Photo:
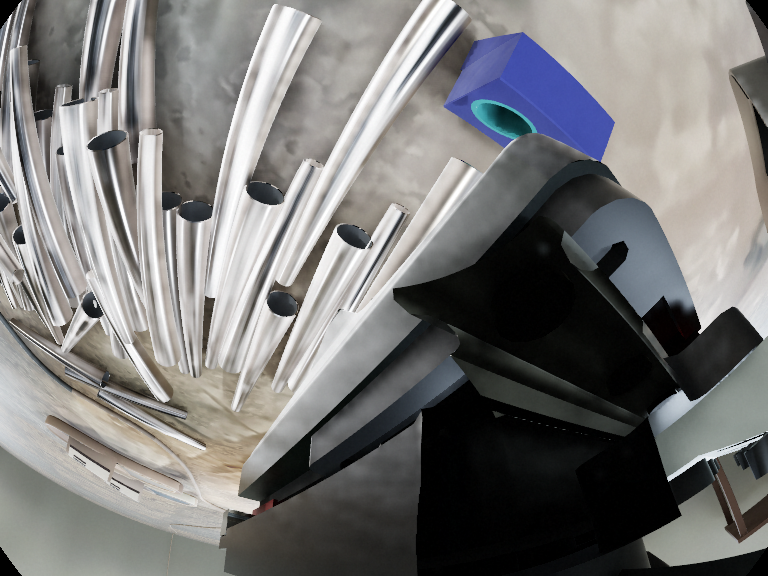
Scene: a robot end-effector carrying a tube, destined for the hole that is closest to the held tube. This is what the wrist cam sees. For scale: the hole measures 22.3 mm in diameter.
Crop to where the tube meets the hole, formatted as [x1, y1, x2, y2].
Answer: [380, 60, 570, 250]
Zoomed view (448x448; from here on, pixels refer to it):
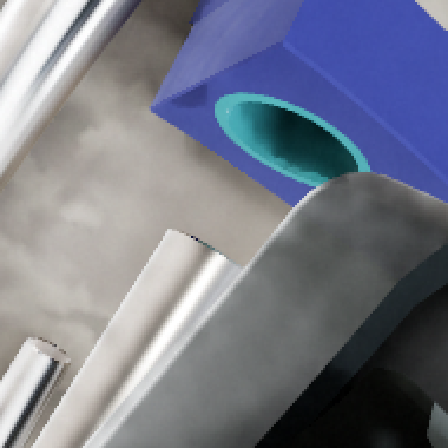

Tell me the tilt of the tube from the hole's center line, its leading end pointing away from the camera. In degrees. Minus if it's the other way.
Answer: -6

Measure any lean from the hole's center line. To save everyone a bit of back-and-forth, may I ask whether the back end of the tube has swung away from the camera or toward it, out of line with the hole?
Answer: Away

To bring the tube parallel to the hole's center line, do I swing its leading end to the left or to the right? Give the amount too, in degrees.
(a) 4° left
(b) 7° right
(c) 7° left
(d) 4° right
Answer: c

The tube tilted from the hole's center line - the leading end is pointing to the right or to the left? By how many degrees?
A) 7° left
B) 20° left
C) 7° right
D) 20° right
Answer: C

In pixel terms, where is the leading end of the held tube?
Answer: (227, 268)

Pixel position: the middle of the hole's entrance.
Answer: (292, 144)

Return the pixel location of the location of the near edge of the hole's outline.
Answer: (305, 117)

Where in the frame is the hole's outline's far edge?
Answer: (280, 168)

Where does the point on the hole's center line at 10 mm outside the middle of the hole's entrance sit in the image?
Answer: (267, 196)

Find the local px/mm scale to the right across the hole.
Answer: 6.5

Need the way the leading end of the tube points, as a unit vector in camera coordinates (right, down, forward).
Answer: [0.53, -0.78, -0.32]

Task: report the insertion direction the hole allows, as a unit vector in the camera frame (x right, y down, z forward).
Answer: [0.44, -0.87, -0.21]

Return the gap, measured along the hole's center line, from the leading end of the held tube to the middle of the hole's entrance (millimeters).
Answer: 23.5

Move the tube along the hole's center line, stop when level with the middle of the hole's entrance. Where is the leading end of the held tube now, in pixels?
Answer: (289, 142)

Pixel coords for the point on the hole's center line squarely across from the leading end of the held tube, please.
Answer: (230, 270)

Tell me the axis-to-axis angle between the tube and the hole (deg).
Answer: 10
